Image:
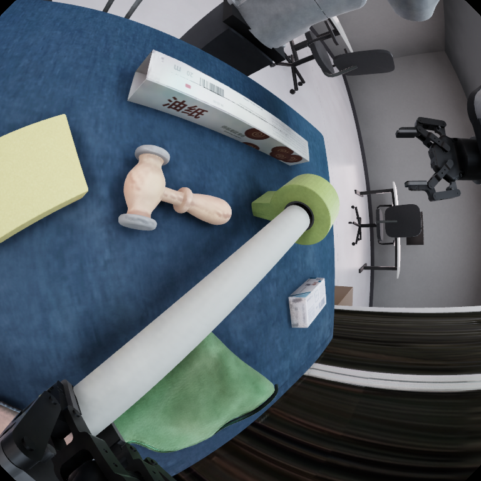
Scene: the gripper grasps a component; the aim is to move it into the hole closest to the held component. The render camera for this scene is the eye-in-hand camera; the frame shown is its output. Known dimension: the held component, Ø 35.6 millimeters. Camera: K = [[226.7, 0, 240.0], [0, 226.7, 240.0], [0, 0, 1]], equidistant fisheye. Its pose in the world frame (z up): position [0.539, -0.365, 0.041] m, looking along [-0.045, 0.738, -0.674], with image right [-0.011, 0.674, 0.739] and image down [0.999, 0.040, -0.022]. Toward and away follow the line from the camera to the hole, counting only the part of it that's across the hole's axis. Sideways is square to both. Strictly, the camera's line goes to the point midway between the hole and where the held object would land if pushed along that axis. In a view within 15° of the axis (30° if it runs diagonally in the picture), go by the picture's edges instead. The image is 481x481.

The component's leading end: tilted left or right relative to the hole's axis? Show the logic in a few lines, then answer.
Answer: Leading end at [296, 218]
50 mm back along its center line: [276, 238]
If it were straight, that would be at [278, 238]
The difference has a component of 1.6 px left
At about 0.94 px/mm, that's 1.6 / 0.94 = 1.7 mm
Its tail end leans asin(1.7 / 50) = 2° that way, so its leading end points right
Answer: Right
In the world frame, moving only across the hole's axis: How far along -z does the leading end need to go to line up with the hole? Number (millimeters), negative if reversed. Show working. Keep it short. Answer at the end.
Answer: Move right ≈ 0.2 mm, along [0.67, 0.43, 0.60]
Move farther from the camera ≈ -0.9 mm, along [0.51, 0.32, -0.80]
z: 0.2 × 0.6 + -0.9 × -0.8 = 0.8 mm
Answer: -0.8
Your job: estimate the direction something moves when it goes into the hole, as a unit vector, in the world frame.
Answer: [-0.54, 0.84, 0.00]
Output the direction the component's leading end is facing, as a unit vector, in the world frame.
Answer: [-0.54, 0.84, 0.06]
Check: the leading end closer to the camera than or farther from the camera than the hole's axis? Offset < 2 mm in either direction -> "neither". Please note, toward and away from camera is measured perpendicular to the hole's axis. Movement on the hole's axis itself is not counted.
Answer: neither
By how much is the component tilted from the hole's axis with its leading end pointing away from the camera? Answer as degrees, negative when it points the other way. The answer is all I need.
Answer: -3
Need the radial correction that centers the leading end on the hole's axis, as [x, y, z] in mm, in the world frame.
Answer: [-0.3, -0.2, 0.8]
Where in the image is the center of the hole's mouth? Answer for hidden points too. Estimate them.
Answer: [298, 216]
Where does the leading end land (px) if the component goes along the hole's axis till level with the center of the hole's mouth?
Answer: [298, 216]
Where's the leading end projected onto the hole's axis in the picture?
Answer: [297, 218]
